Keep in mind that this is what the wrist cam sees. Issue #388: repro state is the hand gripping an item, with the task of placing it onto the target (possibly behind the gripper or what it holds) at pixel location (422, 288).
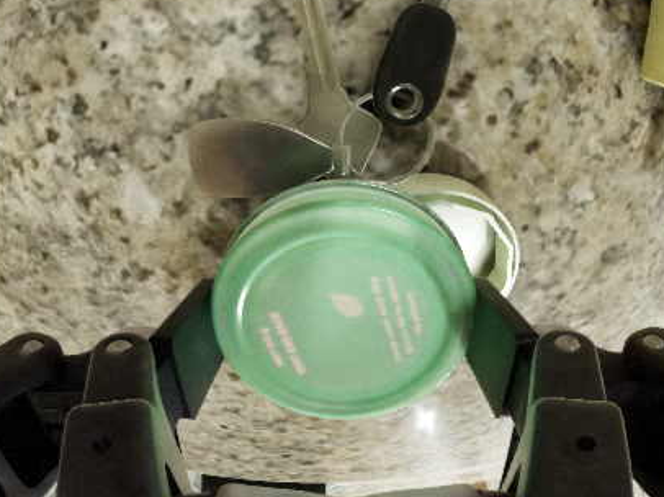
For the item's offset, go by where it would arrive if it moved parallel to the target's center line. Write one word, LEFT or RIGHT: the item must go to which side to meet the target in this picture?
RIGHT
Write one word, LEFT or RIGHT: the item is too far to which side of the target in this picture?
LEFT
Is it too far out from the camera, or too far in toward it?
Too far in toward the camera, 8.0 mm.
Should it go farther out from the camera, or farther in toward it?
Farther out from the camera, 8.0 mm.
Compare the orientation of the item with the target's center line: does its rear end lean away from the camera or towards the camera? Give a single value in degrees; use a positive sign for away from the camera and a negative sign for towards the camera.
-12
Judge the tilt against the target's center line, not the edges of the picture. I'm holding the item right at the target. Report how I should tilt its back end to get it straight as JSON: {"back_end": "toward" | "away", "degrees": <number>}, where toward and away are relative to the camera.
{"back_end": "away", "degrees": 12}
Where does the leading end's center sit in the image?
[343, 304]
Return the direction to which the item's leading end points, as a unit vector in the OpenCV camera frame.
[-0.01, -0.27, 0.96]
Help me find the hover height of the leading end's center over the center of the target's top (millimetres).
8.4 mm
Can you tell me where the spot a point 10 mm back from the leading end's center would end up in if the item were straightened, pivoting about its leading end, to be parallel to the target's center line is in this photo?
[345, 330]
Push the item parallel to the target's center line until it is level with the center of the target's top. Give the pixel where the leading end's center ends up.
[342, 284]
